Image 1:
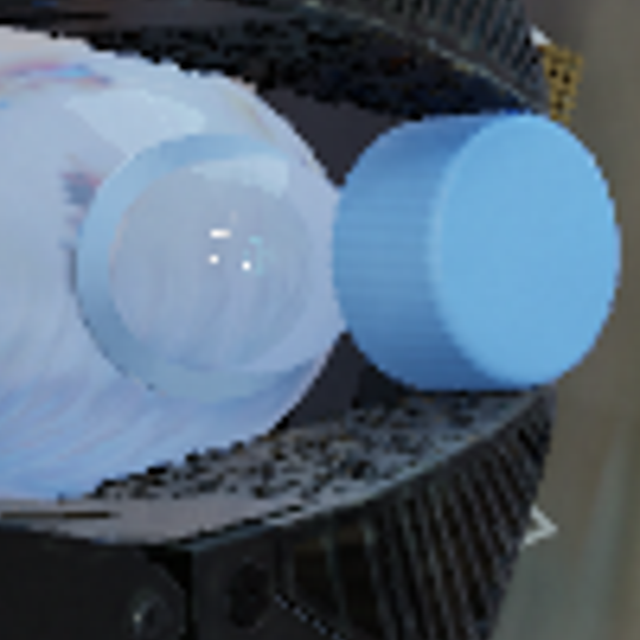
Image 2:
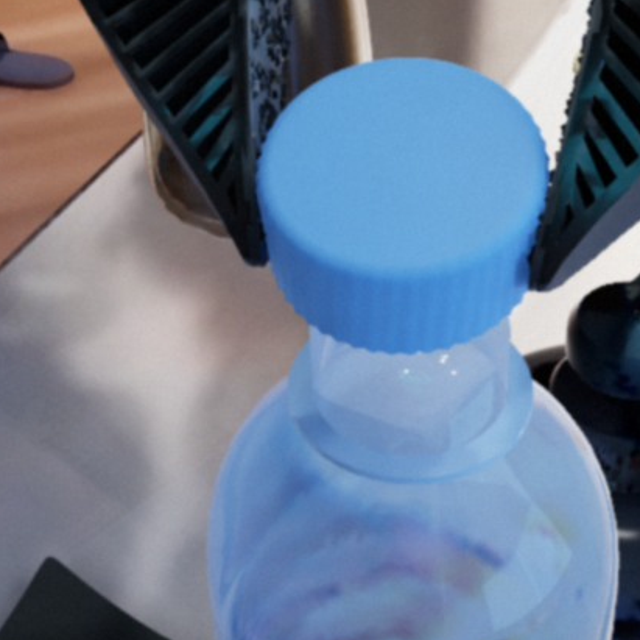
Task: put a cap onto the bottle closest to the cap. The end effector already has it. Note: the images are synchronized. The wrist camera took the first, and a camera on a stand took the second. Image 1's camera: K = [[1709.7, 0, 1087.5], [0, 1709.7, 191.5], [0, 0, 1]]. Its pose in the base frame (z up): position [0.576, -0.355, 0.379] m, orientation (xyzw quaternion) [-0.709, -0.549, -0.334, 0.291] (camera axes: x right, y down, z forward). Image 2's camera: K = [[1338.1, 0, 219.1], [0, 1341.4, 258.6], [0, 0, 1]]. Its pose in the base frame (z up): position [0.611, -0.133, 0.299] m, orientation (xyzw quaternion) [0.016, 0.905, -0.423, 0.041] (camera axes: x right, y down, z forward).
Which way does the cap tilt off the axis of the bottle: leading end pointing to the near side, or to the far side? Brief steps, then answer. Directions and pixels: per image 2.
Leading end at (403, 238)
10 mm back along its center line: (400, 182)
If it were straight, that would be at (403, 165)
The difference has a component of 14.1 px to the near side
At about 5.64 px/mm, that's 14.1 / 5.64 = 2.5 mm
Its tail end leans asin(2.5 / 10) = 14° that way, so its leading end points to the far side
Answer: Far side
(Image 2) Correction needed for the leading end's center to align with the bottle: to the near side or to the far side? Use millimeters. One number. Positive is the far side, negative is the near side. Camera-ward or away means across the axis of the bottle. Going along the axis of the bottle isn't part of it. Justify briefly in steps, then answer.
Image 2: leading end at (403, 238), bottle at (409, 326)
Image 1: leading end at (436, 253), bottle at (263, 264)
Let g be the gap along the axis, d the offset away from image 2's camera, and s the offset to the right in image 2
s ≈ -0.7 mm
In image 2 it looks 9.8 mm out along the axis: 0.73 g + 0.68 d = 9.8
In image 1 it looks 17.6 mm out along the axis: 0.45 g - 0.89 d - 0.11 s = 17.6
Solving: g = 21.6 mm, d = -8.8 mm
Answer: 8.8
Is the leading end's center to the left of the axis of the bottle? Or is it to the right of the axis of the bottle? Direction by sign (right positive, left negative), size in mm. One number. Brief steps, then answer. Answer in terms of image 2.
Leading end at (403, 238), bottle at (409, 326)
Gap along the axis ≈ 21.6 mm
Pushed straight on, it lands at (403, 376)
Its miss has a component of 5.3 px left
Scale that way ≈ 8.14 px/mm
Offset = 5.3 / 8.14 = 0.7 mm
Answer: -0.7
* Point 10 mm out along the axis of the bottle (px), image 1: (308, 262)
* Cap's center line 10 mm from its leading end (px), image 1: (506, 250)
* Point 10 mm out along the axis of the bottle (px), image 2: (409, 266)
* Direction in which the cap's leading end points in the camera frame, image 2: [0.14, 0.58, 0.80]
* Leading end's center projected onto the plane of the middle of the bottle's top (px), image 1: (336, 258)
